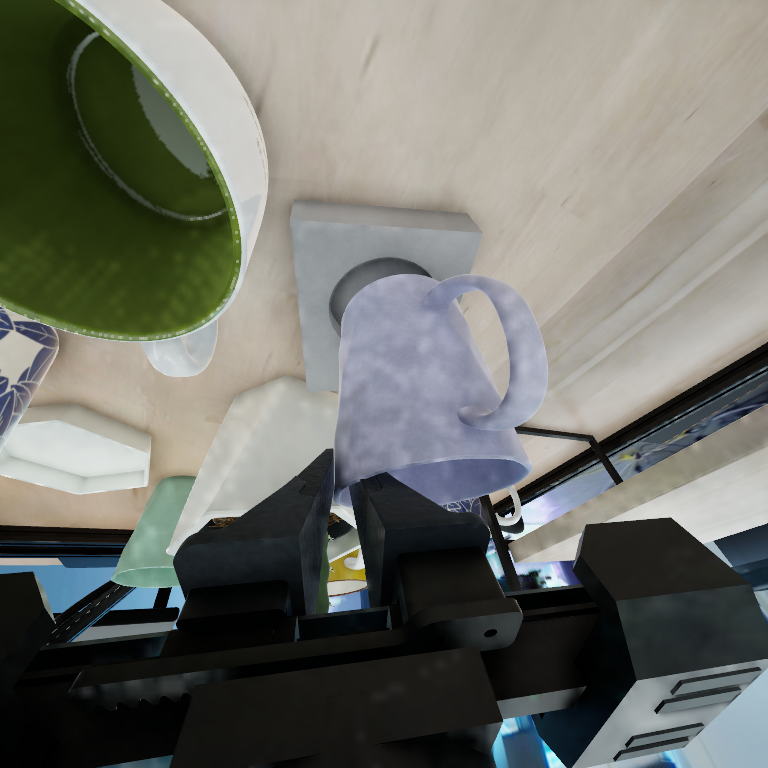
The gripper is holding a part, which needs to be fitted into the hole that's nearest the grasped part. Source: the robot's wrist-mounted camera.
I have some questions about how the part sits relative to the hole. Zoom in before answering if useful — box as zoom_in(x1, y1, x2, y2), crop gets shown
zoom_in(190, 150, 560, 520)
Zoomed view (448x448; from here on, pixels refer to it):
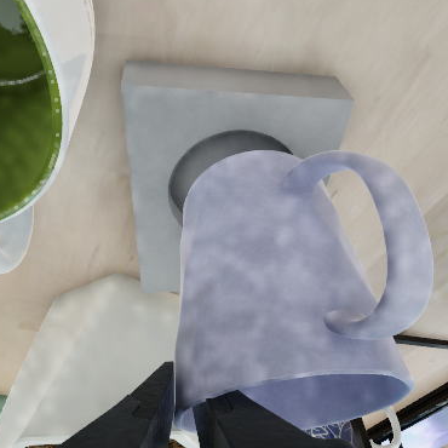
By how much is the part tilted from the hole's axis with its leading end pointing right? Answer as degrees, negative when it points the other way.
3
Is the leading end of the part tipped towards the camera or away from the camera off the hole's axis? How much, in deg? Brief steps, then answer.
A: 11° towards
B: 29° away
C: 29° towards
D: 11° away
If it were straight, the part would be seen about 37° from end-on
It's seen about 48° from end-on
Its back end leans 48 - 37 = 11° away from the camera, so its leading end points towards the camera
=> A
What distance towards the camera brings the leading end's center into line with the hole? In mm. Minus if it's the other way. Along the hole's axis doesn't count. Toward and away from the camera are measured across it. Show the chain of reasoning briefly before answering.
Leading end at x=253, y=205, hole at x=236, y=195
Gap along the axis ≈ 16.9 mm
Pushed straight in, it lands at x=248, y=186
Its miss has a component of 5.2 px towards the camera
Scale that way ≈ 1.58 px/mm
Offset = 5.2 / 1.58 = 3.3 mm
=> -3.3
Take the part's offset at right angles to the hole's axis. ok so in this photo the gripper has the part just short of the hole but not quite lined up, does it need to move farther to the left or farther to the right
farther to the left
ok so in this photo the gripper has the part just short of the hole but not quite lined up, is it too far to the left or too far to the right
too far to the right
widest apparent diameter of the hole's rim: 136 px
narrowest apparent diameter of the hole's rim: 114 px
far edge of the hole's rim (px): x=248, y=243
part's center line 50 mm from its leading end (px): x=269, y=292
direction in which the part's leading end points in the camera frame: [-0.11, -0.85, 0.52]
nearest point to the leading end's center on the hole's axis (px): x=240, y=214
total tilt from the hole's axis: 11°
